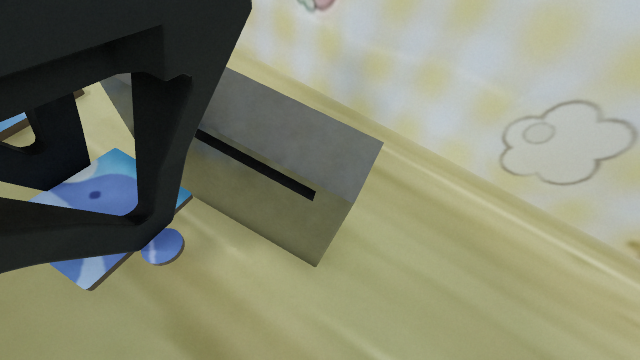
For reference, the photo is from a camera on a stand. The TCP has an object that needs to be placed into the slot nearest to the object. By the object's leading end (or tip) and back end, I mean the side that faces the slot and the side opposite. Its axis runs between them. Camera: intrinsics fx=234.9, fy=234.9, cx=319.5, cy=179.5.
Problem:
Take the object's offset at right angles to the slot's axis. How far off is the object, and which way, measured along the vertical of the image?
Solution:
11 mm toward the top
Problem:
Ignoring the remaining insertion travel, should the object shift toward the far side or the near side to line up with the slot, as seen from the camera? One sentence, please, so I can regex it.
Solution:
It should shift toward the near side.
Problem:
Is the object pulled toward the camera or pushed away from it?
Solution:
pushed
